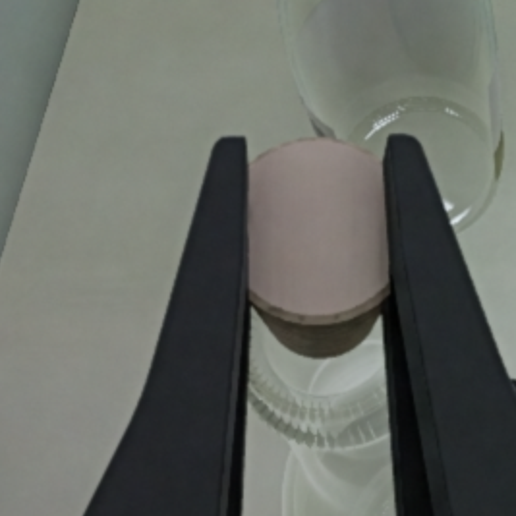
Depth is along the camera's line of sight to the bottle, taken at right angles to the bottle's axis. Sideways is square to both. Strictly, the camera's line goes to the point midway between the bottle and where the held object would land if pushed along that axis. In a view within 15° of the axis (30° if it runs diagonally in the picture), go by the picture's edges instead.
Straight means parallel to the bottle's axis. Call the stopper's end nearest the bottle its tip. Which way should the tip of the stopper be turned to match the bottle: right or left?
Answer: Right

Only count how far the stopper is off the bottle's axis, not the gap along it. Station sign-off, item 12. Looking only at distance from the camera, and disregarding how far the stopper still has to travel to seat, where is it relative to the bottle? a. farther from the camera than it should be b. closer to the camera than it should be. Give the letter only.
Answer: a

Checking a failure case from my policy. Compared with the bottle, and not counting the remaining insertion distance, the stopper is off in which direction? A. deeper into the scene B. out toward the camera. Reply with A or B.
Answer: A

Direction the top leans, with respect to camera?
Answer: Toward the camera.

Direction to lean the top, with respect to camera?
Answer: Away from the camera.
